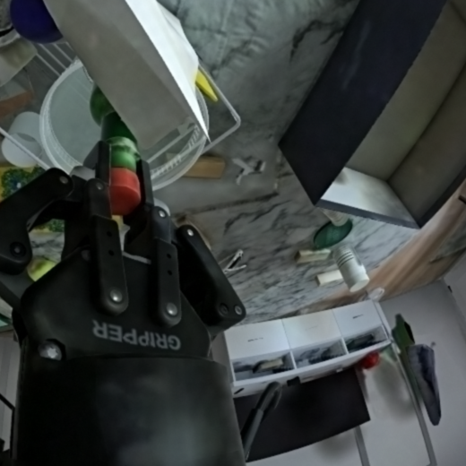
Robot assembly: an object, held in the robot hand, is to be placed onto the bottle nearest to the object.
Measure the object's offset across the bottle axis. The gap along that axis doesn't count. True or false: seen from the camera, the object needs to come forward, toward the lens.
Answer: False
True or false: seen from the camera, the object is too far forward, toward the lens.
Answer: True
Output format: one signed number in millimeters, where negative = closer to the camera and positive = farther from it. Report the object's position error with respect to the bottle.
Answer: -1.6
